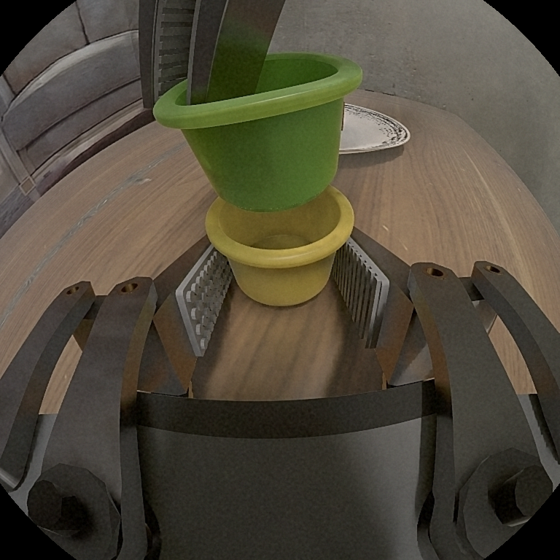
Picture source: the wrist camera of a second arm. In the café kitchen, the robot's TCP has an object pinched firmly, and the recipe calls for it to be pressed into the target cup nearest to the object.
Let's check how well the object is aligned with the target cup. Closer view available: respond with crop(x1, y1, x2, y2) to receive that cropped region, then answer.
crop(130, 10, 410, 290)
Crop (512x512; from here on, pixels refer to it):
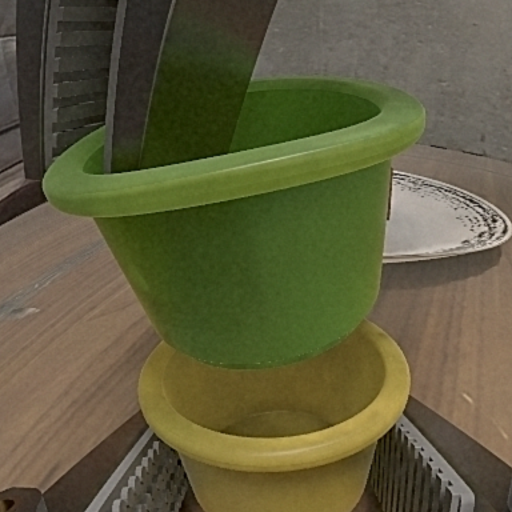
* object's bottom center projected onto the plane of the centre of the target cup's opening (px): [269, 363]
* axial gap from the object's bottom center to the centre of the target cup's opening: 14.7 mm
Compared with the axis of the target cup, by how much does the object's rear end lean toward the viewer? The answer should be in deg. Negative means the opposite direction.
12
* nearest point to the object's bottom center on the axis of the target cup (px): [268, 291]
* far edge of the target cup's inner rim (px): [268, 306]
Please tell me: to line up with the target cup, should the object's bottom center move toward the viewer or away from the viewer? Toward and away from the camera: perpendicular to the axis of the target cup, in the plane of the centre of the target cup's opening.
away
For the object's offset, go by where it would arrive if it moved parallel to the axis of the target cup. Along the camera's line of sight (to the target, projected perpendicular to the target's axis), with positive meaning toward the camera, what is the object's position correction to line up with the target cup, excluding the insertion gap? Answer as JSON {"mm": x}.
{"mm": -1.8}
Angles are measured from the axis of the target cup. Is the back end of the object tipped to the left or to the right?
left
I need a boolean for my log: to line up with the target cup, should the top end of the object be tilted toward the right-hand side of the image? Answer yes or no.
yes
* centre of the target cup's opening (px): [272, 357]
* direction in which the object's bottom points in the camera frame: [0.14, 0.44, 0.89]
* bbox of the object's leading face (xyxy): [166, 243, 368, 371]
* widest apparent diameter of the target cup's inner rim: 225 px
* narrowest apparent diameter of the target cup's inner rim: 129 px
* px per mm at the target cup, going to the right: 5.0
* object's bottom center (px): [264, 296]
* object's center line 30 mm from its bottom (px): [230, 136]
